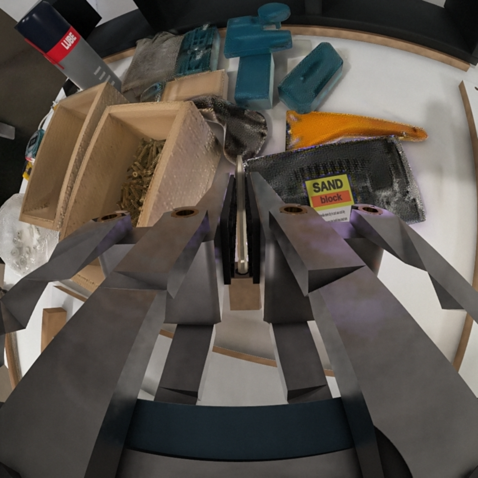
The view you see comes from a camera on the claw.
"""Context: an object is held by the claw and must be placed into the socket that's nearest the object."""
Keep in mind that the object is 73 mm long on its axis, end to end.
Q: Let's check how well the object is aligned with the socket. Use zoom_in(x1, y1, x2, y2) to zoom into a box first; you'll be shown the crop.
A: zoom_in(190, 220, 290, 320)
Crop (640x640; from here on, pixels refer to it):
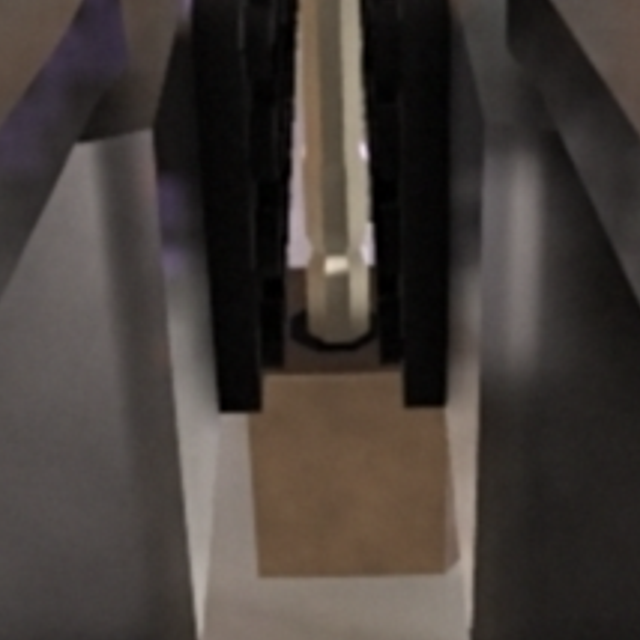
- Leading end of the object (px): x=338, y=323
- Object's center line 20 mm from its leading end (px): x=333, y=155
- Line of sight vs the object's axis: 52°
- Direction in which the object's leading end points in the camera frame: [0.03, 0.86, 0.52]
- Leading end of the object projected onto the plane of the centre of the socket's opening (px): x=339, y=340
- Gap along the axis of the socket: 2.1 mm
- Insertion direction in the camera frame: [0.03, 0.90, 0.44]
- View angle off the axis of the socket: 56°
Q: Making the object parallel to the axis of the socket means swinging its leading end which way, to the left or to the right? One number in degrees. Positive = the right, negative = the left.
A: 0
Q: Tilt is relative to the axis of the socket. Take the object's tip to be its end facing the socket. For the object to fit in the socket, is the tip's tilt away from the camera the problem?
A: Yes
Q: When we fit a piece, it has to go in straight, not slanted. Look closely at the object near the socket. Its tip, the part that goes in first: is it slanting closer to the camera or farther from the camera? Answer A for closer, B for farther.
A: B
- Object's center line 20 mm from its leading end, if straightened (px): x=334, y=147
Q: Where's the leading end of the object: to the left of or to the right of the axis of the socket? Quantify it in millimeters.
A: 0.4 mm right
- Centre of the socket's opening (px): x=334, y=326
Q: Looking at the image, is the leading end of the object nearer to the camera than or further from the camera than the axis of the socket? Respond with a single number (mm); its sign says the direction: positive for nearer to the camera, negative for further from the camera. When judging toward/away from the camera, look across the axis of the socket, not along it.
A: 2.6
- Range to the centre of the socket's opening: 16.2 cm
